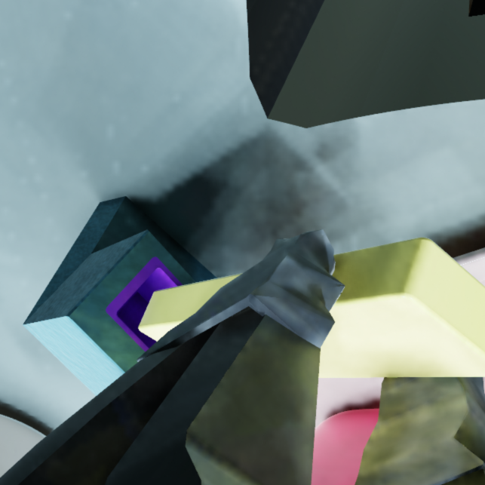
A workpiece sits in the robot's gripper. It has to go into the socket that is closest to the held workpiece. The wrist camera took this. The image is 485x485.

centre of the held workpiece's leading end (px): (186, 335)
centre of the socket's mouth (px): (182, 336)
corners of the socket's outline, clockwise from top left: (158, 266), (244, 358), (205, 405), (115, 313)
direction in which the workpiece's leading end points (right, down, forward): [-0.54, 0.05, 0.84]
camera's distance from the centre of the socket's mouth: 17.2 cm
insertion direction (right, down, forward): [-0.41, 0.03, 0.91]
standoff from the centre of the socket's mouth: 2 mm
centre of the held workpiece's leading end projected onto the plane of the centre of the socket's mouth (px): (181, 336)
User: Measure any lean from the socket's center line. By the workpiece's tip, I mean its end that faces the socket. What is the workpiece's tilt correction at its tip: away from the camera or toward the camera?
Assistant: The tip needs 8° away from the camera.
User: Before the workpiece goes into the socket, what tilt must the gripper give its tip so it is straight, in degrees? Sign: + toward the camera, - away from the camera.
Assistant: -8°
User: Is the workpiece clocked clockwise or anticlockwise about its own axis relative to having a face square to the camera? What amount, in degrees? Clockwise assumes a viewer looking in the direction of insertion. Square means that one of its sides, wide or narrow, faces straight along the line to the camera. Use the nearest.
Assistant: clockwise, 32°
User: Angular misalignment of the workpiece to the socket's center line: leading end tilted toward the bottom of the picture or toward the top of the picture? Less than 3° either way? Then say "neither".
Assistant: neither
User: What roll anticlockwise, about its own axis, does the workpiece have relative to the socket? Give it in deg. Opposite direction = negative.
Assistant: 16
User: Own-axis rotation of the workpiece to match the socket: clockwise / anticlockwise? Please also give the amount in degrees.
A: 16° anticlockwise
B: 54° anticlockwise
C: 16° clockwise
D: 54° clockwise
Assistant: C
